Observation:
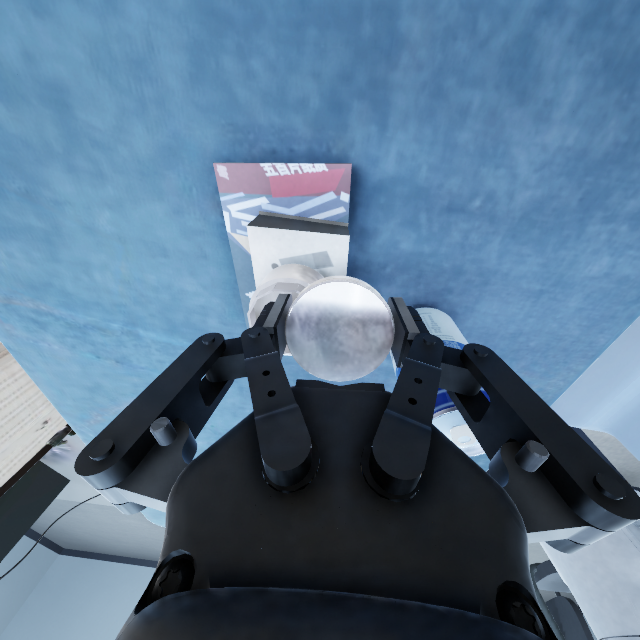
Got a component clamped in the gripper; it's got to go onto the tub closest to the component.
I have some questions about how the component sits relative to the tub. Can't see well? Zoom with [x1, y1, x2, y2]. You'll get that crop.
[200, 190, 560, 550]
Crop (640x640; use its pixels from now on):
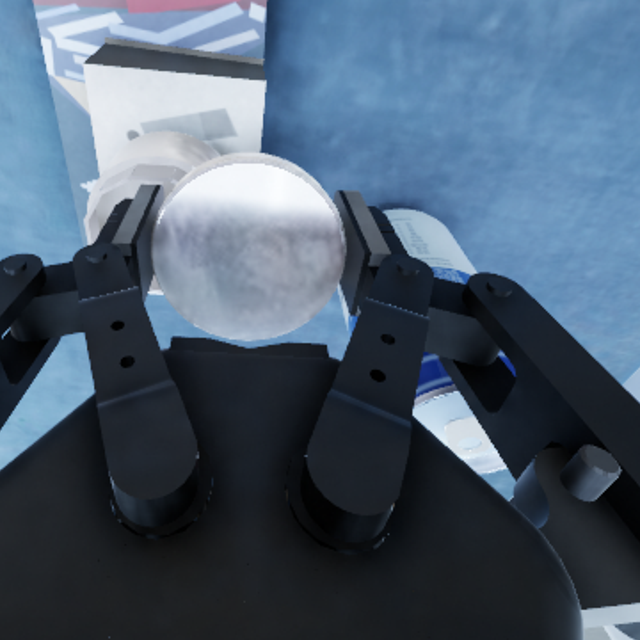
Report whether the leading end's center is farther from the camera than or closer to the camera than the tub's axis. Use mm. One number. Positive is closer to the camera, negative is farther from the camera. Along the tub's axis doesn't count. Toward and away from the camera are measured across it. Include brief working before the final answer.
Leading end at [246, 242], tub at [155, 240]
Gap along the axis ≈ 10.2 mm
Pushed straight on, it lands at [247, 225]
Its miss has a component of 32.4 px closer to the camera
Scale that way ≈ 2.35 px/mm
Offset = 32.4 / 2.35 = 13.8 mm
Answer: 13.8
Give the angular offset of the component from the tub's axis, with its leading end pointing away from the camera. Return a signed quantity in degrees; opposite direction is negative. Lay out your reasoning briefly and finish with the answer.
If it were straight, the component would be seen about 35° from end-on
It's seen about 19° from end-on
Its back end leans 35 - 19 = 16° closer to the camera, so its leading end points farther from the camera
Answer: 16
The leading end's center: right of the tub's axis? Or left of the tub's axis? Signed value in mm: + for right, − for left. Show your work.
Leading end at [246, 242], tub at [155, 240]
Gap along the axis ≈ 10.2 mm
Pushed straight on, it lands at [247, 225]
Its miss has a component of 87.1 px right
Scale that way ≈ 2.84 px/mm
Offset = 87.1 / 2.84 = 30.7 mm
Answer: 30.7
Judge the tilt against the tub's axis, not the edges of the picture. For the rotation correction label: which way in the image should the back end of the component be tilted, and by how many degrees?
Right, 2°
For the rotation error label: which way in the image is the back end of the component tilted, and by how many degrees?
Left, 2°
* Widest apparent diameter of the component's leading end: 180 px
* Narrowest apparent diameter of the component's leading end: 170 px
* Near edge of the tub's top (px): [163, 176]
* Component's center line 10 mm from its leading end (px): [246, 253]
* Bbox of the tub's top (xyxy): [83, 175, 226, 294]
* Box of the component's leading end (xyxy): [157, 152, 338, 322]
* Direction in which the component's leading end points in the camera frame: [0.07, -0.30, 0.95]
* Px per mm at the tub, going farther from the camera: 2.2
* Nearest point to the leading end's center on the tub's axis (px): [149, 257]
